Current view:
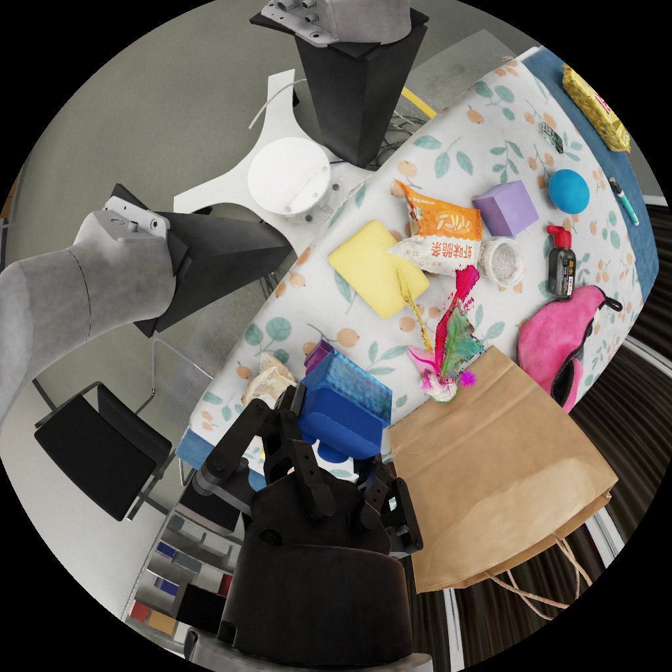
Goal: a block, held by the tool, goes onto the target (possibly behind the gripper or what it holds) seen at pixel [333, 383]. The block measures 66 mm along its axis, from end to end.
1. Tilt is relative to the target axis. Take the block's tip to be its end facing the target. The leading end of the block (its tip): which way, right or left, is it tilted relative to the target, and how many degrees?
Right, 8.5°
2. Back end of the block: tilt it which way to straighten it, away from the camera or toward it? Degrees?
Toward the camera, 12.5°
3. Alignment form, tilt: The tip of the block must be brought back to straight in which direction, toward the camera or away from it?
The tip must be brought back 12.5° away from the camera.
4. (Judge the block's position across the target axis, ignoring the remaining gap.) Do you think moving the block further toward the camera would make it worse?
Yes
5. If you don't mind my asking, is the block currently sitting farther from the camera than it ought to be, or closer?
closer
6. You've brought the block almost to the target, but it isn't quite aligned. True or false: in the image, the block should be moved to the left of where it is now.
True
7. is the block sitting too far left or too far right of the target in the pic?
too far right
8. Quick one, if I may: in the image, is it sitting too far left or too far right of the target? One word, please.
right
